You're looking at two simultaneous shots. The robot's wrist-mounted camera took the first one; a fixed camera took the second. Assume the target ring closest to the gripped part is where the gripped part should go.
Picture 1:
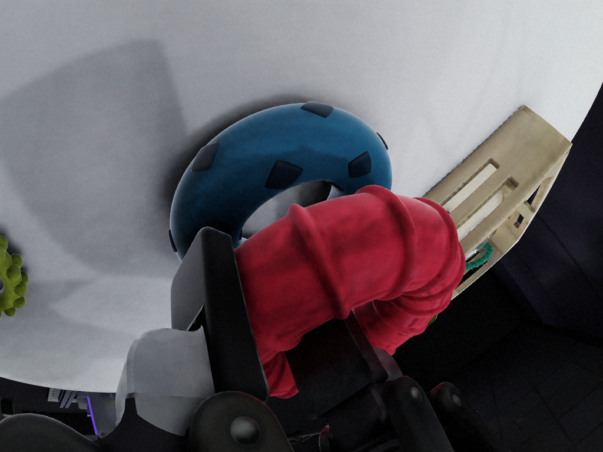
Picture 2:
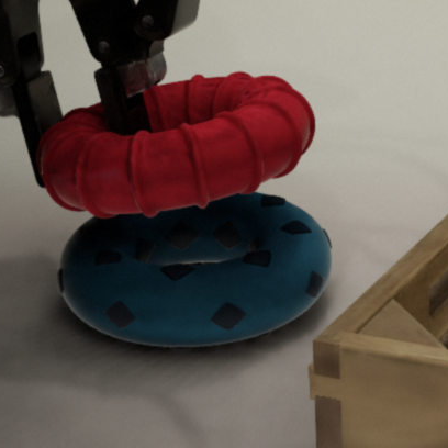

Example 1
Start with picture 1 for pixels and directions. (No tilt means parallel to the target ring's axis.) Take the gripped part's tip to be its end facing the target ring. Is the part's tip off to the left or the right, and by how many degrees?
The right, 2°
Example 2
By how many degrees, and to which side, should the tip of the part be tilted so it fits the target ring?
2° to the left
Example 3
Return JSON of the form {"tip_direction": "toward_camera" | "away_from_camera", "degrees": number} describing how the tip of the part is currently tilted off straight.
{"tip_direction": "away_from_camera", "degrees": 9}
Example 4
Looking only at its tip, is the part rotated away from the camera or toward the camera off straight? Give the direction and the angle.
Away from the camera, 9°
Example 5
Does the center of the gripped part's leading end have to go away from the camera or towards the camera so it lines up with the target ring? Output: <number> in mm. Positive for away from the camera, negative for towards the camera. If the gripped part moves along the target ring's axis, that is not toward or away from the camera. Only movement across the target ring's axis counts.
0
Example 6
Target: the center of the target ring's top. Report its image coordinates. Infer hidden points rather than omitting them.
[304, 242]
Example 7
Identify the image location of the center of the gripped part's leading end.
[318, 284]
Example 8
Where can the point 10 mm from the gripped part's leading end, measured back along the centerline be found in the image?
[329, 307]
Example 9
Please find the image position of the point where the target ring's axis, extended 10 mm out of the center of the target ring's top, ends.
[316, 262]
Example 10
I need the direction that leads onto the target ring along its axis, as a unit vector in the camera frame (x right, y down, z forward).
[-0.43, -0.71, 0.55]
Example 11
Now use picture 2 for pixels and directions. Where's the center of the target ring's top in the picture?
[193, 225]
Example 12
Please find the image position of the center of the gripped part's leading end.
[183, 181]
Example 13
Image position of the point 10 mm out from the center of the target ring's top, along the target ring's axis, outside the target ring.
[191, 199]
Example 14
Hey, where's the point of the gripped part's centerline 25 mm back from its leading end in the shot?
[169, 113]
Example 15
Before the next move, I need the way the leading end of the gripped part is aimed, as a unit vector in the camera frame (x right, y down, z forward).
[0.17, 0.95, 0.26]
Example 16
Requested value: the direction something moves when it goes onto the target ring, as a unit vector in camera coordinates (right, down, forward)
[0.04, 0.94, 0.34]
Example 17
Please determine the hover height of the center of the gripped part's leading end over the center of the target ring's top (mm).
18 mm
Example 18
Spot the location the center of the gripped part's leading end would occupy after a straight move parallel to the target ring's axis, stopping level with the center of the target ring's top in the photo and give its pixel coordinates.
[187, 228]
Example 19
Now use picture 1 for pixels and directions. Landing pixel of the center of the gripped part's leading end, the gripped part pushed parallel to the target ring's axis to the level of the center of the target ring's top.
[297, 247]
